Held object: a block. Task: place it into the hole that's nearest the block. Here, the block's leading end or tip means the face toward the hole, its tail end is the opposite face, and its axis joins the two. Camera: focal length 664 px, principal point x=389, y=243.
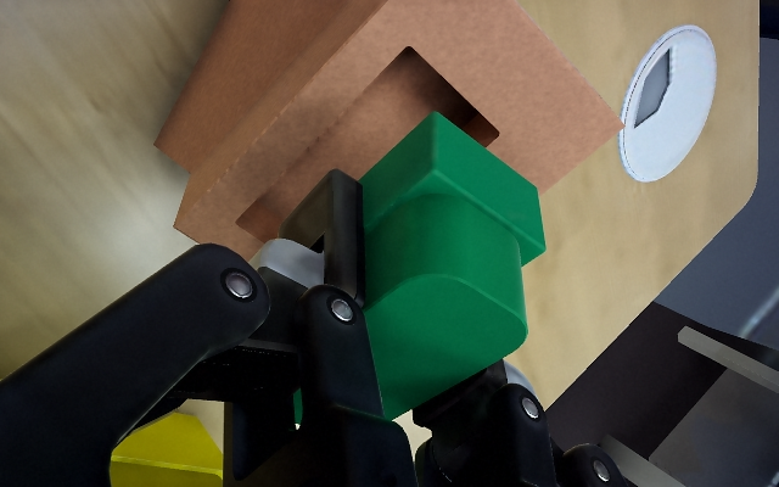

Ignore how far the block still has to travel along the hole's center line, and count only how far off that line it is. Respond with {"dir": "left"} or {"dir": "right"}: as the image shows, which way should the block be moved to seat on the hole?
{"dir": "left"}
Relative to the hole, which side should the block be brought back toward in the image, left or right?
Left
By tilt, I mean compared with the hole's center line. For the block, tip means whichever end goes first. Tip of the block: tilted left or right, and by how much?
Right by 9°
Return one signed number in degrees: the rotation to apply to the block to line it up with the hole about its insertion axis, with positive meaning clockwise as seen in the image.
5
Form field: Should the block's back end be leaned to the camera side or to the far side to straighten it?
The back end should be leaned 9° to the camera side.
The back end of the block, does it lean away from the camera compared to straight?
Yes
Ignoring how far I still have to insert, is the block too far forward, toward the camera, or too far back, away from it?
It's too far back.
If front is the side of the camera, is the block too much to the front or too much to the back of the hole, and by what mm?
Too much to the back, 3.3 mm.
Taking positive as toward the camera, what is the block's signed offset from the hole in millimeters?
-3.3 mm
